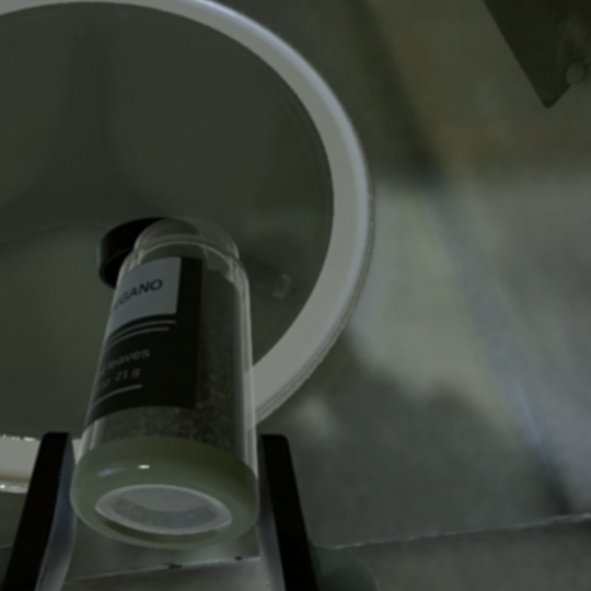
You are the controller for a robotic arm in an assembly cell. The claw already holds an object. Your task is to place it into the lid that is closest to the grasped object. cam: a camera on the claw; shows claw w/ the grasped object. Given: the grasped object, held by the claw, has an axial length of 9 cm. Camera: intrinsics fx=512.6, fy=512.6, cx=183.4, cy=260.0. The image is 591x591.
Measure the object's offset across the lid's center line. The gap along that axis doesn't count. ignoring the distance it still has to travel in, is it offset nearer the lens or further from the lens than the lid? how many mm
nearer the lens, 24 mm
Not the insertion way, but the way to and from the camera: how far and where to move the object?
24 mm farther from the camera
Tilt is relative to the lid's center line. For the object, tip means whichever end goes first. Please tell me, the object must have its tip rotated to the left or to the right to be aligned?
To the left.
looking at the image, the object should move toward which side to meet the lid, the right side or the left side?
the left side
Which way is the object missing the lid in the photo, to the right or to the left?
It's missing it to the right.
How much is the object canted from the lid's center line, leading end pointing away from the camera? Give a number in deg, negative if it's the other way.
21
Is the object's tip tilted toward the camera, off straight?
No.
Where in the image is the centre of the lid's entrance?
(153, 270)
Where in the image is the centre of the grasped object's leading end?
(185, 258)
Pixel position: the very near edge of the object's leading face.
(185, 215)
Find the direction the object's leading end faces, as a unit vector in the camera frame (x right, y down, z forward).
[0.06, -0.66, 0.75]
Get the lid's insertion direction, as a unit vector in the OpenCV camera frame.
[-0.13, -0.87, 0.47]
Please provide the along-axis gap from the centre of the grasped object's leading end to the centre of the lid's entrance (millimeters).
9 mm
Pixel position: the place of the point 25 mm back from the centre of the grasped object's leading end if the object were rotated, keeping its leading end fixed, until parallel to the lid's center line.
(195, 322)
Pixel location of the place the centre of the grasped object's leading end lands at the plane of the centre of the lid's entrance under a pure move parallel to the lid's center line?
(182, 236)
